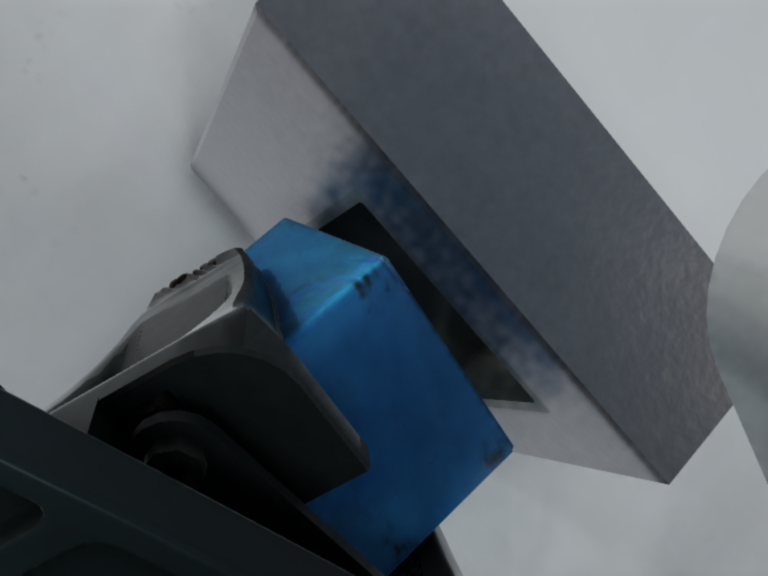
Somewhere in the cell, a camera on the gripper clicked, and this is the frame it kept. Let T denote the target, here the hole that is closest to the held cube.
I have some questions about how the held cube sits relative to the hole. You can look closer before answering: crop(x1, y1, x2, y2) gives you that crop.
crop(250, 116, 710, 576)
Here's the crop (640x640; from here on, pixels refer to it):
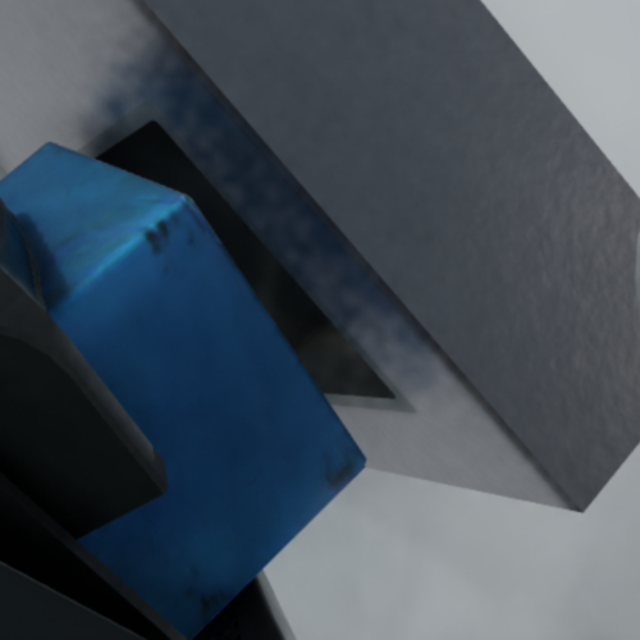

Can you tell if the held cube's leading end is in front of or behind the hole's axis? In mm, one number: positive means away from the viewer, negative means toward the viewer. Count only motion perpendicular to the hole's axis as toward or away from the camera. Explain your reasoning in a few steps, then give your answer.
Leading end at (201, 291), hole at (215, 274)
Gap along the axis ≈ 5.5 mm
Pushed straight in, it lands at (226, 265)
Its miss has a component of 13.6 px toward the viewer
Scale that way ≈ 1.93 px/mm
Offset = 13.6 / 1.93 = 7.0 mm
Final answer: -7.0

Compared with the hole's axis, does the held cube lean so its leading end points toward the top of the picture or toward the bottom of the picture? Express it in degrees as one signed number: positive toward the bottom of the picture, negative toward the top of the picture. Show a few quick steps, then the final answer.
Leading end at (201, 291)
10 mm back along its center line: (150, 335)
If it were straight, that would be at (153, 337)
The difference has a component of 3.8 px toward the top of the picture
At about 6.9 px/mm, that's 3.8 / 6.9 = 0.6 mm
Its rear end leans asin(0.6 / 10) = 3° that way, so its leading end points toward the bottom of the picture
Final answer: 3

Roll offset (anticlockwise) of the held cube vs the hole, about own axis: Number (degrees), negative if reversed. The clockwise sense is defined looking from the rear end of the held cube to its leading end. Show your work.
Across its leading end, its midline runs from (109, 161) to (281, 405)
Matched to the hole, that would run from (93, 160) to (304, 417)
So it's rolled about 19° clockwise
Final answer: -19

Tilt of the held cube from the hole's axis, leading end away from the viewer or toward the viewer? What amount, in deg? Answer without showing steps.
toward, 4°

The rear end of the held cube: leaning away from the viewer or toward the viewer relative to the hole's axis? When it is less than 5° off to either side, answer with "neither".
neither

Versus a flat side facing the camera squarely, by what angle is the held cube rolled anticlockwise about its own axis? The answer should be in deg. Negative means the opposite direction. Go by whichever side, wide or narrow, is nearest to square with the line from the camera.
-29
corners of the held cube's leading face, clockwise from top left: (48, 137), (190, 192), (374, 465), (208, 357)
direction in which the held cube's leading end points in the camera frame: [0.74, -0.64, 0.22]
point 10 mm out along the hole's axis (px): (170, 318)
